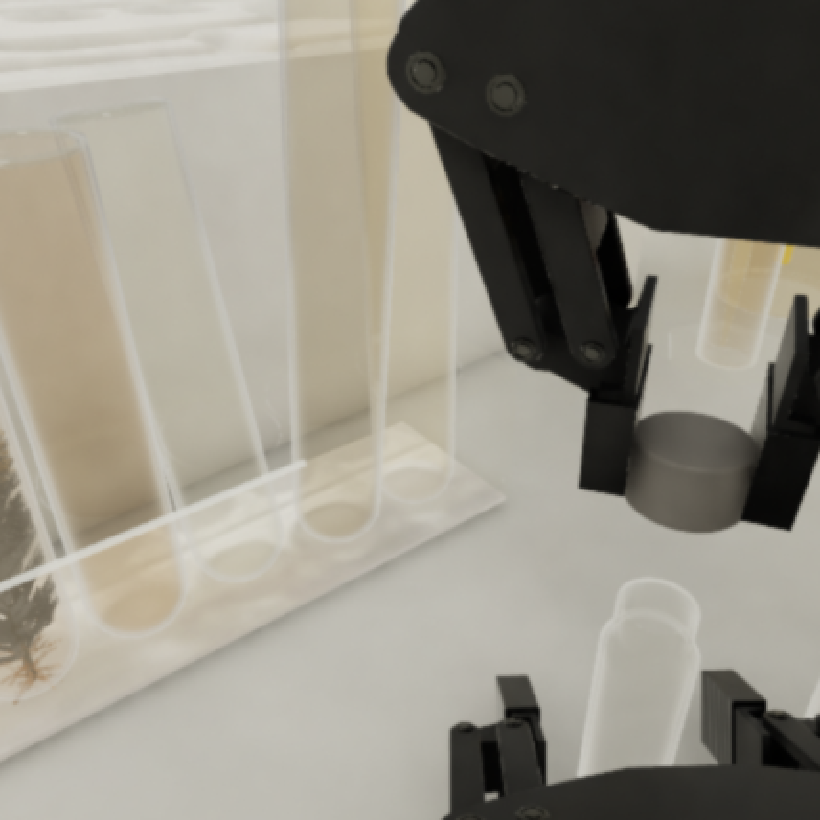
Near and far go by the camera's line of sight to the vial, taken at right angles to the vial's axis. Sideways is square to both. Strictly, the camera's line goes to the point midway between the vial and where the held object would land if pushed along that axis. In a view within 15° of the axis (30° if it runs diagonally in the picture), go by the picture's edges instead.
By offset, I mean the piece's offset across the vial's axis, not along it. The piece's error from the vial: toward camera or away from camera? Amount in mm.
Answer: Toward camera, 5.7 mm.
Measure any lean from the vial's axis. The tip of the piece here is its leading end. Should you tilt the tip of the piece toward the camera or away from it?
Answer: away
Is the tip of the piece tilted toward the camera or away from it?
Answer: toward
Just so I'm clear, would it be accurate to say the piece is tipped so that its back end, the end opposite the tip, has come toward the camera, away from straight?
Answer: No
